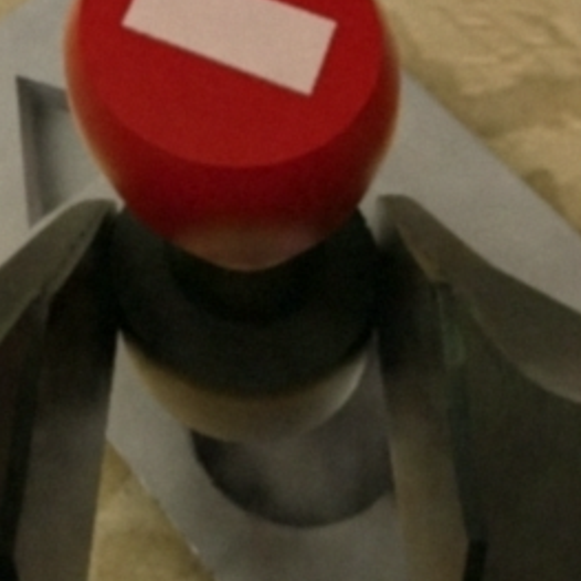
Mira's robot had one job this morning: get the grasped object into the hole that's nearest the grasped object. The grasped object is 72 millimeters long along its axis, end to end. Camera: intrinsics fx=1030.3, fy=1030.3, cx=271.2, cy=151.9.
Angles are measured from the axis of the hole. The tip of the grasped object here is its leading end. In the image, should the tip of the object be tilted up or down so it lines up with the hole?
up
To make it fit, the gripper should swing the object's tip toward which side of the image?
Right
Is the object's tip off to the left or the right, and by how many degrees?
The left, 3°
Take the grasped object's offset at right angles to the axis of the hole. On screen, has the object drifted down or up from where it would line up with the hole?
Up
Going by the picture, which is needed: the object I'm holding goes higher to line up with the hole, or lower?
lower
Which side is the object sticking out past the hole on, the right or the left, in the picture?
left
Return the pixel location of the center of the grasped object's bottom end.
(244, 319)
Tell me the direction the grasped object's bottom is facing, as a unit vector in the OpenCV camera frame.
[0.02, 0.51, 0.86]
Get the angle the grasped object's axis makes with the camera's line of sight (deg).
22
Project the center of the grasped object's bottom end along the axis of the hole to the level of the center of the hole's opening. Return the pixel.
(255, 350)
